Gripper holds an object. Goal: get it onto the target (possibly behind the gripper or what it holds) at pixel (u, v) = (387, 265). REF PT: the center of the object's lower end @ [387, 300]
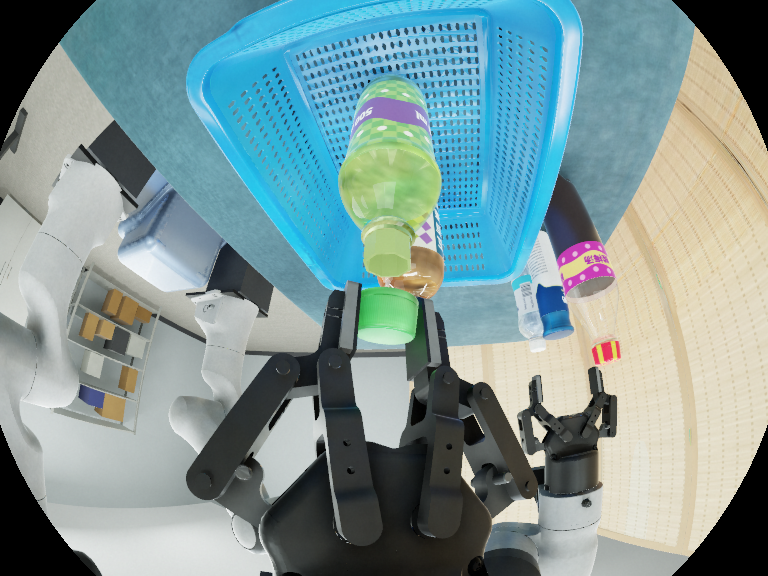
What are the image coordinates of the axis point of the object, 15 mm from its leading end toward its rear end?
[384, 329]

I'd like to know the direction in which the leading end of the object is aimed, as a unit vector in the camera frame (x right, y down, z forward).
[0.10, -0.89, 0.45]

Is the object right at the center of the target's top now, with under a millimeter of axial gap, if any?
No

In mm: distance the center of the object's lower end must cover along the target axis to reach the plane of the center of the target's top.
19 mm

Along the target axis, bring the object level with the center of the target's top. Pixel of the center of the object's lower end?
[388, 268]

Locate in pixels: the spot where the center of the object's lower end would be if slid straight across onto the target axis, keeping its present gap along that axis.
[386, 298]

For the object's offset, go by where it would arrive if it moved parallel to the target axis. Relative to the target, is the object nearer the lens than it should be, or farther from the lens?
Farther

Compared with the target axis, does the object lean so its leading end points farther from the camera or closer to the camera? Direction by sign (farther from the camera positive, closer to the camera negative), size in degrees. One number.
-1

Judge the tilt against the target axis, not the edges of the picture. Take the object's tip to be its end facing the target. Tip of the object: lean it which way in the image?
Left

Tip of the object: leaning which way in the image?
Right

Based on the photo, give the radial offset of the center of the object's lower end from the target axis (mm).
3 mm
